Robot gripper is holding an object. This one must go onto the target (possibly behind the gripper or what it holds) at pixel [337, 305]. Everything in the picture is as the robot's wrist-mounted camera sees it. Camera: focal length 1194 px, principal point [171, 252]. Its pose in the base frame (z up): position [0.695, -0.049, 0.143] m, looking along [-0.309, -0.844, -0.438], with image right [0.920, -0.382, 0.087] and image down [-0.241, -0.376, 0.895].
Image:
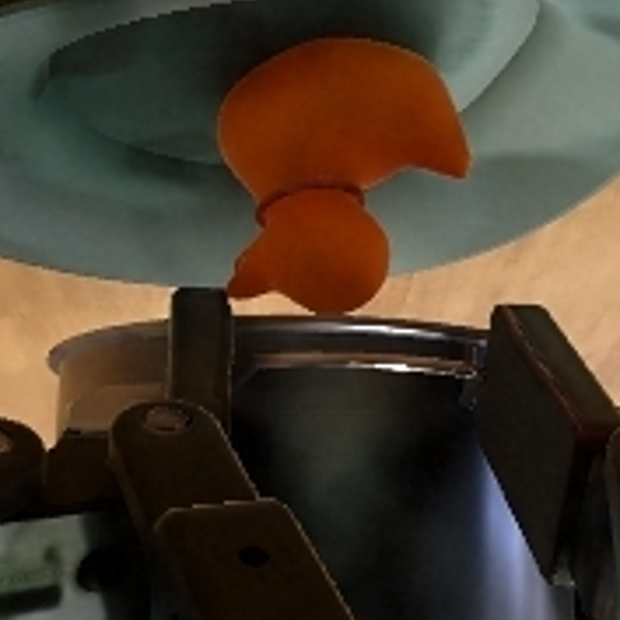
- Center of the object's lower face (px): [306, 367]
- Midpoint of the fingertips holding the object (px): [350, 353]
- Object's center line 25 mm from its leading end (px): [305, 505]
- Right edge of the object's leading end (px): [578, 371]
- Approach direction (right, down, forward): [-0.09, -0.89, 0.44]
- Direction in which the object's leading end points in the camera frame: [0.04, -0.96, 0.27]
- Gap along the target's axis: 12.4 mm
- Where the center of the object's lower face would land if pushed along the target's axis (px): [297, 306]
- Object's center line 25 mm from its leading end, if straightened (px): [326, 501]
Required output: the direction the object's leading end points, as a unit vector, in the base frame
[0.19, 0.12, -0.97]
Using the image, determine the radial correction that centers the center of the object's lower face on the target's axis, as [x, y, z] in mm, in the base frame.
[6.7, -3.9, 0.0]
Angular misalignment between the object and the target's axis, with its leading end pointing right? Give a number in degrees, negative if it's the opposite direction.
+9
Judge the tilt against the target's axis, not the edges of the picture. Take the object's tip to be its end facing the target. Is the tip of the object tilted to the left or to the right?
The tip is tilted to the right.
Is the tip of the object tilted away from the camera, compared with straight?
No
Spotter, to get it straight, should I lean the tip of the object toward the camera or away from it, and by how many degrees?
Away from the camera, 9°
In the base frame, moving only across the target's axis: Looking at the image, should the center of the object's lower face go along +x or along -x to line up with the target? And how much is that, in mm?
+x, 6.7 mm
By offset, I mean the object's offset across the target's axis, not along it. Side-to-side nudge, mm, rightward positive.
7.4 mm
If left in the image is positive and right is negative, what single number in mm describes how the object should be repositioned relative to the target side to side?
-7.4 mm
